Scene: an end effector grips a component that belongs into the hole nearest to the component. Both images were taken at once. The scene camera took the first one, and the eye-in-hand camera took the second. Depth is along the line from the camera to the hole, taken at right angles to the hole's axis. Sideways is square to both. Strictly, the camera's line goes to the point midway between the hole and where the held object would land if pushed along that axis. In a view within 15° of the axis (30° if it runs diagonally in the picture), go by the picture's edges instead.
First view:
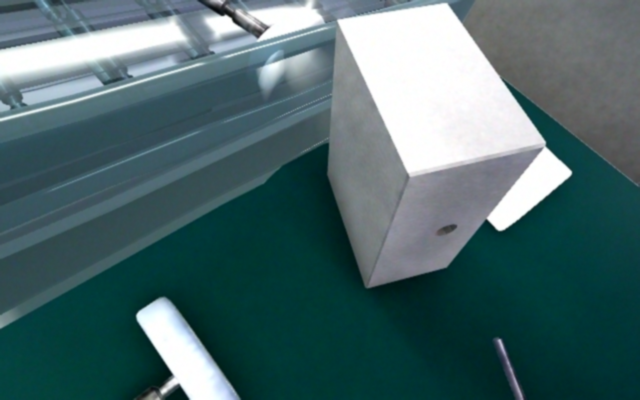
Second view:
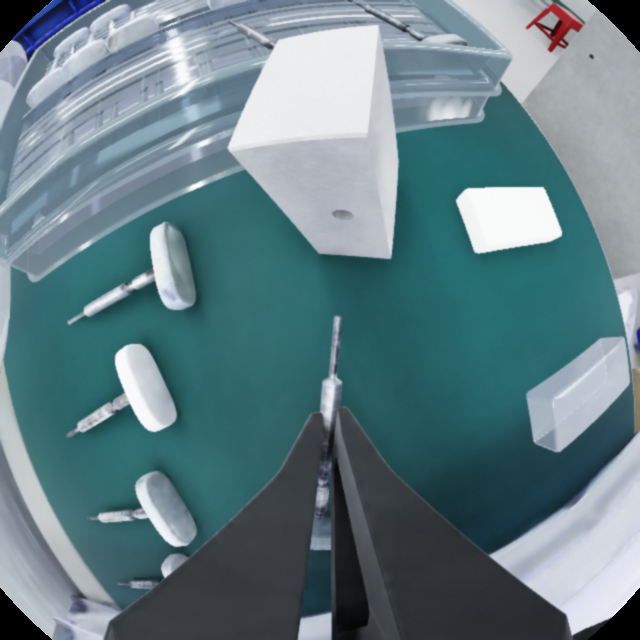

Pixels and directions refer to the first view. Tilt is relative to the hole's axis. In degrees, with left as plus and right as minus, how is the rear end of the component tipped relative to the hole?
+4°
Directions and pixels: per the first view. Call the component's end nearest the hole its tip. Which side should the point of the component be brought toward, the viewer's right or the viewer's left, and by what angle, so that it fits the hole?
The viewer's left, 4°
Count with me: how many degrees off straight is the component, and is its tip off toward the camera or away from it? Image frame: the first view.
11 degrees, toward the camera.
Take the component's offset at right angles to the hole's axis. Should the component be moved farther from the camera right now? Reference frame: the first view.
No
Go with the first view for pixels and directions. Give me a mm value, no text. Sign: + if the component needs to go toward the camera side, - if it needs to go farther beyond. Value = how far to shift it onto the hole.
5
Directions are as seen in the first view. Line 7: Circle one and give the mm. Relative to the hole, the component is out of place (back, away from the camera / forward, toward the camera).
Back, away from the camera, 5 mm
